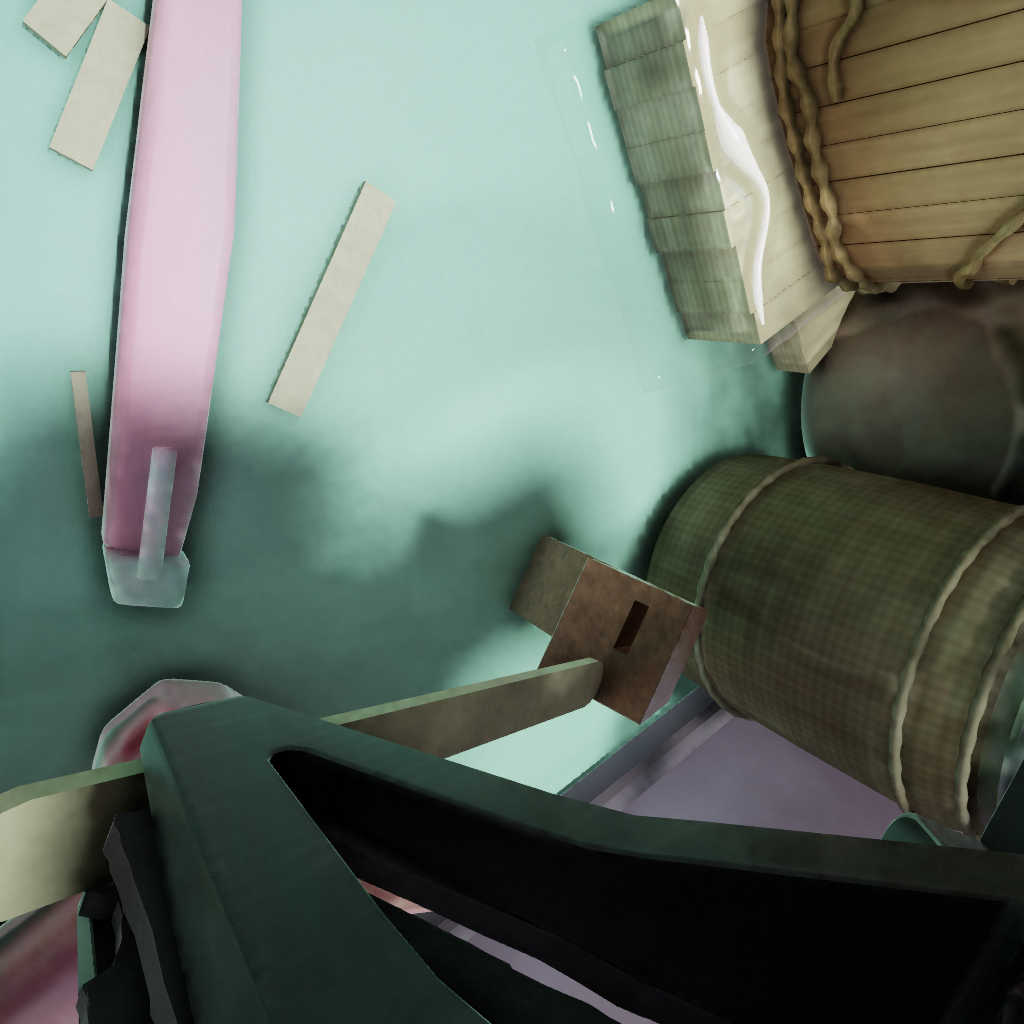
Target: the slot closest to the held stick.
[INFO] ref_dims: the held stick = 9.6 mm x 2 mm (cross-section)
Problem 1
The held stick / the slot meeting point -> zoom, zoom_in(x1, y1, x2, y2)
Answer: zoom_in(460, 530, 760, 830)
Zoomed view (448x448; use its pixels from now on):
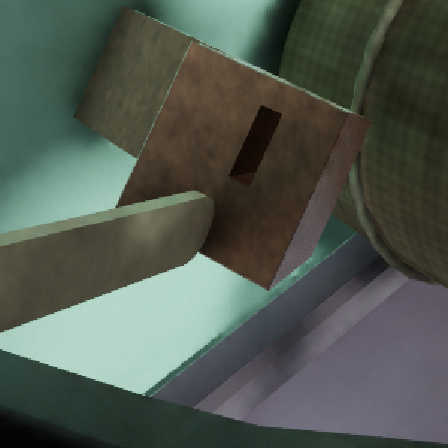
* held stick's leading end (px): (204, 223)
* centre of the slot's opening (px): (255, 145)
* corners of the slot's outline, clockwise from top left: (261, 104), (282, 114), (249, 186), (228, 176)
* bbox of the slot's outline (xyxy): [228, 104, 282, 186]
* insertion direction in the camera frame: [0.32, 0.15, 0.93]
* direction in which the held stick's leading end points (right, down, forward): [0.50, 0.09, 0.86]
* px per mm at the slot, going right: 7.4
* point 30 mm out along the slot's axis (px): (209, 144)
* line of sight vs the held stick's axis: 24°

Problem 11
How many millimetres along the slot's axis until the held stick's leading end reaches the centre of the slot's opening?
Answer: Hard to tell from nearly end-on: probably 0 to 13 mm. A side view would settle it.
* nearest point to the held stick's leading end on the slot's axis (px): (254, 145)
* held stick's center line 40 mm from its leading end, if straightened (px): (119, 249)
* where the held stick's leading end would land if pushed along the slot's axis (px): (205, 222)

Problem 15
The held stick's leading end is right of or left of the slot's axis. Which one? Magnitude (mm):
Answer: left, 7.2 mm

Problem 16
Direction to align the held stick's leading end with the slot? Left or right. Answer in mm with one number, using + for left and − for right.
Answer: -7.2

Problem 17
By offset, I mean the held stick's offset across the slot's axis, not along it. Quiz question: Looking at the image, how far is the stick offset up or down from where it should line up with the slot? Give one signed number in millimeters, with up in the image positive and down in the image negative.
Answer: -10.4 mm

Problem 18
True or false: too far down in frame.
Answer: True

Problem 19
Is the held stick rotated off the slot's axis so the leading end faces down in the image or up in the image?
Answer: up

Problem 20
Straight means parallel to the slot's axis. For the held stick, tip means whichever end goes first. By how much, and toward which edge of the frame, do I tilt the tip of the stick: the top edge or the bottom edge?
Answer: 3° toward the bottom edge

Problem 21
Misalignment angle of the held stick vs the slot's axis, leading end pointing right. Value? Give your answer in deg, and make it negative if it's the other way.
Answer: 11

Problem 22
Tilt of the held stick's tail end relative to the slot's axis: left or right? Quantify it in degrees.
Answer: left, 11°

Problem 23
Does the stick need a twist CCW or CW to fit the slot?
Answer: It needs a 5° twist CW.

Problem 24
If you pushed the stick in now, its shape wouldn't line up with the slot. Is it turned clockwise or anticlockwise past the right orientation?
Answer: It's turned anticlockwise past it.
